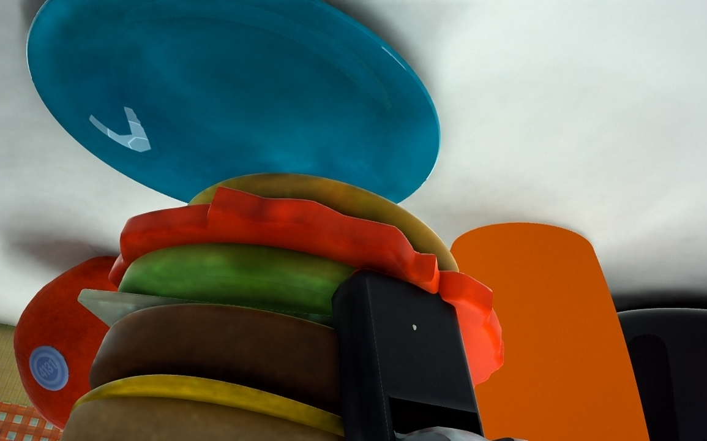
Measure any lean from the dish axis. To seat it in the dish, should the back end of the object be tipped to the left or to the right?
right
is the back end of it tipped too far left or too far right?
left
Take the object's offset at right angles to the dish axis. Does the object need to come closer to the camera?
No.
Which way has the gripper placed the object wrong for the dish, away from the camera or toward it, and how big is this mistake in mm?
Toward the camera, 6.3 mm.
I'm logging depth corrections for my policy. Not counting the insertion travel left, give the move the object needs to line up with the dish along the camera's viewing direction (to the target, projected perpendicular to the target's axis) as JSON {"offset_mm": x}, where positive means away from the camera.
{"offset_mm": 6.3}
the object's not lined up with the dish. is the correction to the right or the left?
to the left
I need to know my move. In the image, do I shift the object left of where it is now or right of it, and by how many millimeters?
Left of it, 24.2 mm
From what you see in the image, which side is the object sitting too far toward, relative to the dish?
The right
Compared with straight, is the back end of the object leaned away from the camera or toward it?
Toward the camera
